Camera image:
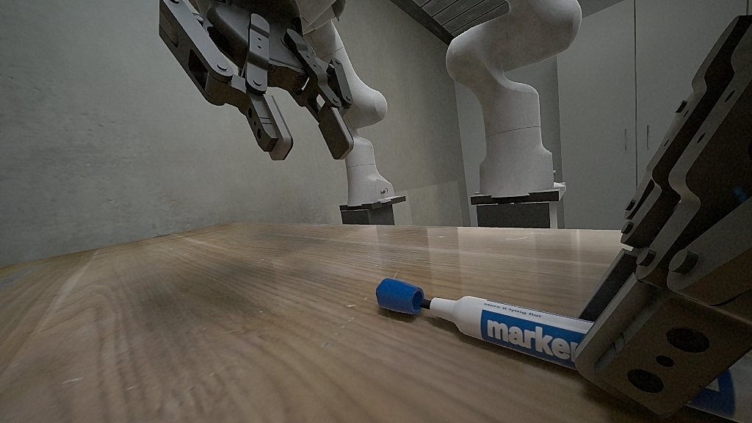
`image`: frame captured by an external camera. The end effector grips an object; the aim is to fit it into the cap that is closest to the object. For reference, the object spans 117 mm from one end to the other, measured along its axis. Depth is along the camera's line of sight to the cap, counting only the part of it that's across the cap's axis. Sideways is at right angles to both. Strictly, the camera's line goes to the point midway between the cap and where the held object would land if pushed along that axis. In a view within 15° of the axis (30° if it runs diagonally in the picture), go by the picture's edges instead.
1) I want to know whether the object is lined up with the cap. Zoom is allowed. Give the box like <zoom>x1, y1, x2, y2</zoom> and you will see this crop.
<zoom>370, 270, 470, 370</zoom>
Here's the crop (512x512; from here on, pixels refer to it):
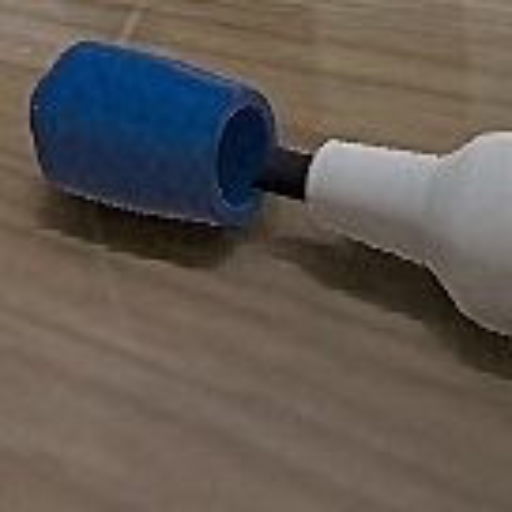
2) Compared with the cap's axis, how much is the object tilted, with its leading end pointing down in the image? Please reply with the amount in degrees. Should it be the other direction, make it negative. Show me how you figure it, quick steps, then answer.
Leading end at (252, 172)
20 mm back along its center line: (425, 218)
If it were straight, that would be at (425, 218)
The difference has a component of 0.5 px down in the image
At about 10.54 px/mm, that's 0.5 / 10.54 = 0.0 mm
Its rear end leans asin(0.0 / 20) = 0° that way
Answer: 0
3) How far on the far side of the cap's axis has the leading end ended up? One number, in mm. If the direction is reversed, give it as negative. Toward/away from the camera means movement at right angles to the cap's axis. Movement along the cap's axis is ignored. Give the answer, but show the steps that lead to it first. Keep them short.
Leading end at (252, 172), cap at (244, 156)
Gap along the axis ≈ 0.8 mm
Pushed straight in, it lands at (246, 170)
Its miss has a component of 5.4 px farther from the camera
Scale that way ≈ 4.57 px/mm
Offset = 5.4 / 4.57 = 1.2 mm
Answer: 1.2
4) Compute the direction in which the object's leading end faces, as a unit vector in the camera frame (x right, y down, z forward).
[-0.75, 0.02, 0.66]
